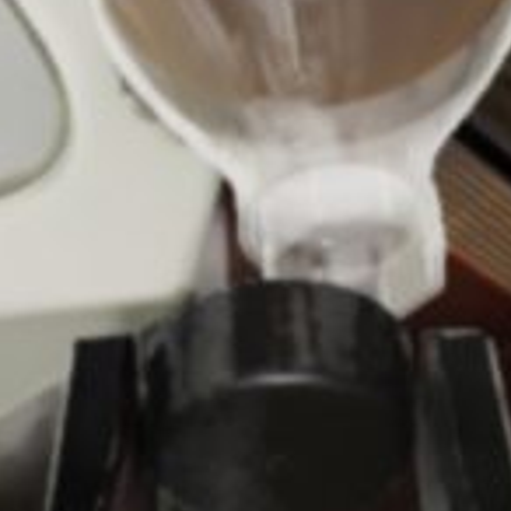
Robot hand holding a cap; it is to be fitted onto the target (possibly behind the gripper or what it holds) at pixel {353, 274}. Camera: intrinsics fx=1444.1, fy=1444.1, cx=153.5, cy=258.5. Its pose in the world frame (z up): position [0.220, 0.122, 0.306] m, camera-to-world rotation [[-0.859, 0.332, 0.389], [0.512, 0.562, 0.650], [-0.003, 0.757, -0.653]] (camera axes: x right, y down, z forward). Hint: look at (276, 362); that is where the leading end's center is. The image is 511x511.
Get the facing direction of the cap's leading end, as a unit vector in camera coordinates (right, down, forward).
[0.01, -0.75, 0.66]

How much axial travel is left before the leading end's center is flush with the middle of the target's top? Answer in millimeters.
23.4 mm

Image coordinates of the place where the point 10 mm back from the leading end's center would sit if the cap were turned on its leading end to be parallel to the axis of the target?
(281, 437)

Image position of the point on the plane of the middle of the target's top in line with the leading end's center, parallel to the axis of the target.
(266, 209)

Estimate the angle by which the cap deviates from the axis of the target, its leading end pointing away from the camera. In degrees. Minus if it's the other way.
0

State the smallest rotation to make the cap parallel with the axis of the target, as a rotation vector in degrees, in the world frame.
[-1, 0, 0]

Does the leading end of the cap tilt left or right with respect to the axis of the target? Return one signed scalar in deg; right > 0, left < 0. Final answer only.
+1

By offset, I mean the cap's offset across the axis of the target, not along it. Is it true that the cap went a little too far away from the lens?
No

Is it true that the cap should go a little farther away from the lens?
Yes

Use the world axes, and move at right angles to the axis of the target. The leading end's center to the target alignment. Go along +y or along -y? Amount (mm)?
+y, 16.8 mm

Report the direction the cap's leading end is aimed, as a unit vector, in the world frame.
[-0.01, 0.01, -1.00]

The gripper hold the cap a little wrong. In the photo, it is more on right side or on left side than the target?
Left side
